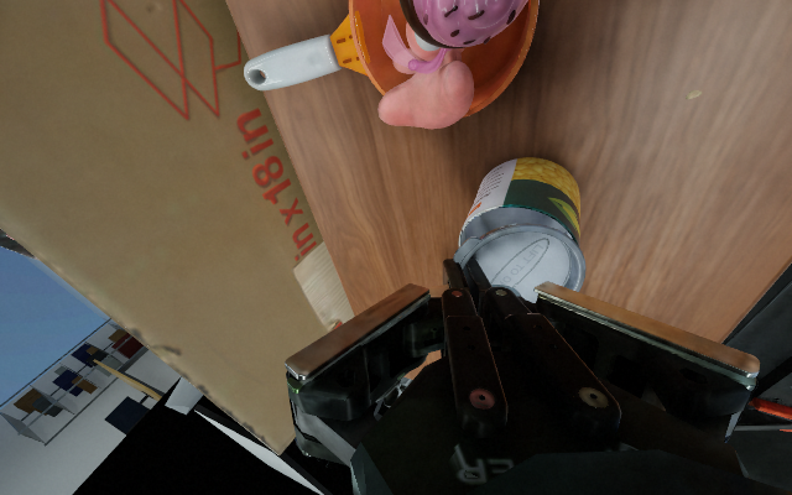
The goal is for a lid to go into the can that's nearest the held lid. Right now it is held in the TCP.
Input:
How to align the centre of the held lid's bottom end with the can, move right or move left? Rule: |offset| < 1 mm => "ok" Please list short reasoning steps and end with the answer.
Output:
Leading end at [513, 271], can at [514, 252]
Gap along the axis ≈ 12.0 mm
Pushed straight in, it lands at [516, 257]
Its miss has a component of 3.0 px right
Scale that way ≈ 1.86 px/mm
Offset = 3.0 / 1.86 = 1.6 mm
Final answer: left

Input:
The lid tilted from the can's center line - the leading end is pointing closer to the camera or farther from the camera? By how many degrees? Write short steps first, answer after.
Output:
Leading end at [513, 271]
10 mm back along its center line: [518, 282]
If it were straight, that would be at [510, 284]
The difference has a component of 2.8 px closer to the camera
At about 1.29 px/mm, that's 2.8 / 1.29 = 2.2 mm
Its tail end leans asin(2.2 / 10) = 13° that way, so its leading end points farther from the camera
Final answer: 13° farther

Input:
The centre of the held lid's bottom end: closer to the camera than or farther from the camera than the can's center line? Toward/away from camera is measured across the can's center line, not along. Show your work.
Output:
Leading end at [513, 271], can at [514, 252]
Gap along the axis ≈ 12.0 mm
Pushed straight in, it lands at [516, 257]
Its miss has a component of 3.8 px farther from the camera
Scale that way ≈ 1.29 px/mm
Offset = 3.8 / 1.29 = 2.9 mm
Final answer: farther
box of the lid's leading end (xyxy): [458, 222, 572, 312]
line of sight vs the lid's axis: 37°
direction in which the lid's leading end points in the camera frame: [0.08, -0.50, 0.86]
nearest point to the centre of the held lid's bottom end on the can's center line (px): [511, 267]
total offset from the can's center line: 3.3 mm
